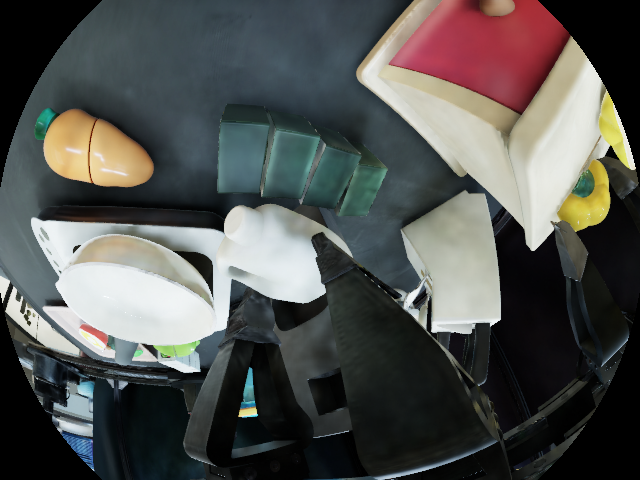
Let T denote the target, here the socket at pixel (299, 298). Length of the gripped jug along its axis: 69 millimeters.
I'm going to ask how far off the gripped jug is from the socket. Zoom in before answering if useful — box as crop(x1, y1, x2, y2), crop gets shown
crop(210, 110, 480, 380)
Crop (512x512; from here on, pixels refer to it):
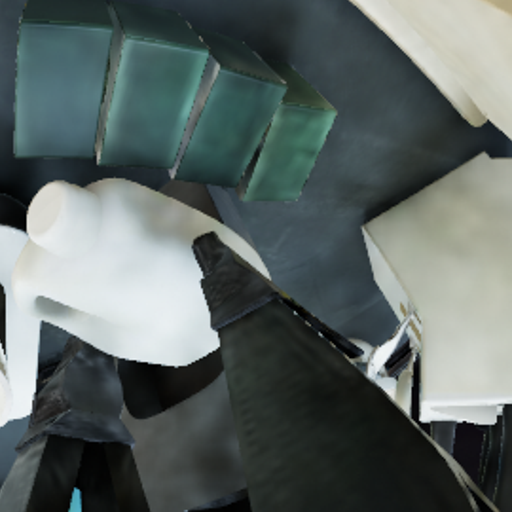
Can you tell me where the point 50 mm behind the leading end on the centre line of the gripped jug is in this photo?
(92, 259)
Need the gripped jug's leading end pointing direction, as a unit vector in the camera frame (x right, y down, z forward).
[0.48, 0.29, 0.83]
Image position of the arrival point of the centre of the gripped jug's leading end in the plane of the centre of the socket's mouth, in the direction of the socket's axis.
(214, 308)
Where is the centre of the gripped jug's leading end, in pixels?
(208, 304)
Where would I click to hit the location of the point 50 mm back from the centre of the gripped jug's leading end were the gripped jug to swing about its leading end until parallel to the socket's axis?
(82, 230)
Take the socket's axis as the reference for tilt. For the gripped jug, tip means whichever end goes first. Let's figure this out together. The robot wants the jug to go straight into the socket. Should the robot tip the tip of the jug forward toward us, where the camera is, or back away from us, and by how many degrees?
Forward toward us, 9 degrees.
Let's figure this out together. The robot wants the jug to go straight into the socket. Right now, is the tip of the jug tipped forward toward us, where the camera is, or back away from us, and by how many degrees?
Back away from us, 9 degrees.
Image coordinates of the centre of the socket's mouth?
(170, 358)
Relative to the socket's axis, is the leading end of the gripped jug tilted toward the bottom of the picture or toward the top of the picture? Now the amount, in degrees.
Up, 6 degrees
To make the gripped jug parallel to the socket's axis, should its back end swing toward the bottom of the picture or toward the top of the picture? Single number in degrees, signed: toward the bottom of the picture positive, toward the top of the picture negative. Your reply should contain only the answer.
-6
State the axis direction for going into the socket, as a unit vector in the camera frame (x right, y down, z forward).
[0.55, 0.42, 0.72]
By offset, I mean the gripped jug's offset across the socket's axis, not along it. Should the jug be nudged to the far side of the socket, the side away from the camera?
Yes
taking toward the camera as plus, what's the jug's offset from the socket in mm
+7.8 mm
